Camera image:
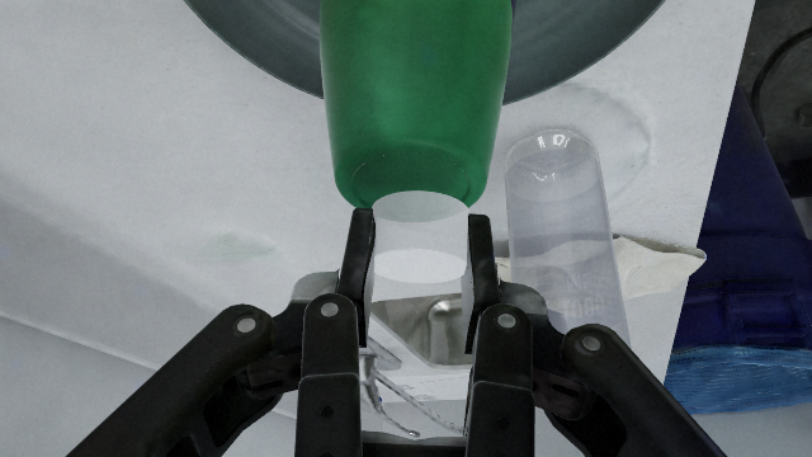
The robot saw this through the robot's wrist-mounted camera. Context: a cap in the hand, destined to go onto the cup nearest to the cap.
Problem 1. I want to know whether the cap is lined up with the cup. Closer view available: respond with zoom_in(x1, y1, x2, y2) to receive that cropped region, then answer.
zoom_in(210, 0, 560, 350)
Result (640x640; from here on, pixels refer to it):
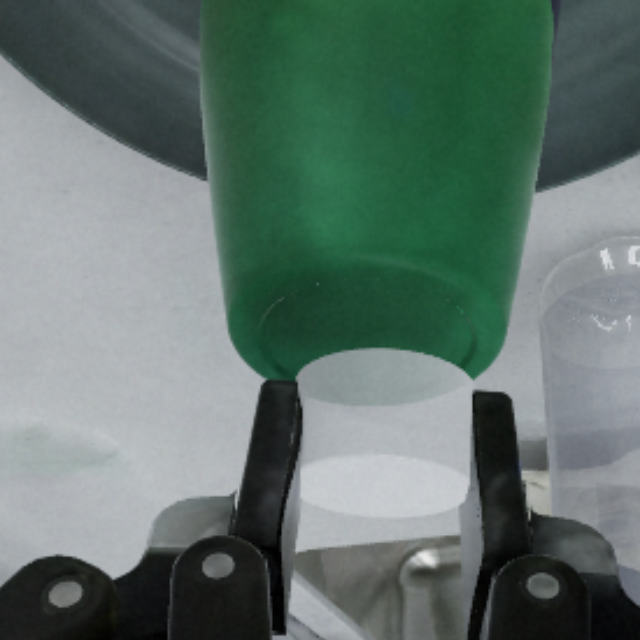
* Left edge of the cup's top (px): (226, 336)
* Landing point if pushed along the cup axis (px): (386, 302)
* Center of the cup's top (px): (366, 339)
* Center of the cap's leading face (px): (384, 389)
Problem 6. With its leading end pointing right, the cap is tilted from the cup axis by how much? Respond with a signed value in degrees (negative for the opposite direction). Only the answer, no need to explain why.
1
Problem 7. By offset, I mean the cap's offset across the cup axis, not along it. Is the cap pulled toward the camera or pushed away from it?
pulled
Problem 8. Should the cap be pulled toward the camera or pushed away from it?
pushed
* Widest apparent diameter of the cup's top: 281 px
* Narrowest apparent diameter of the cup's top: 153 px
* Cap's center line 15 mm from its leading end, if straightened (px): (383, 471)
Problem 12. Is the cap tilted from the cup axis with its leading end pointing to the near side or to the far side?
Near side
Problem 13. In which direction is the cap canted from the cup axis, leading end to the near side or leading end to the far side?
Near side
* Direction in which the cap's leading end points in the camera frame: [0.05, -0.92, 0.39]
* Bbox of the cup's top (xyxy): [226, 254, 507, 407]
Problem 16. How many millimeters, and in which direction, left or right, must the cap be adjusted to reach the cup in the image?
3 mm, left
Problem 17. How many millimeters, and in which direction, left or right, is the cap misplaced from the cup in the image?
3 mm, right
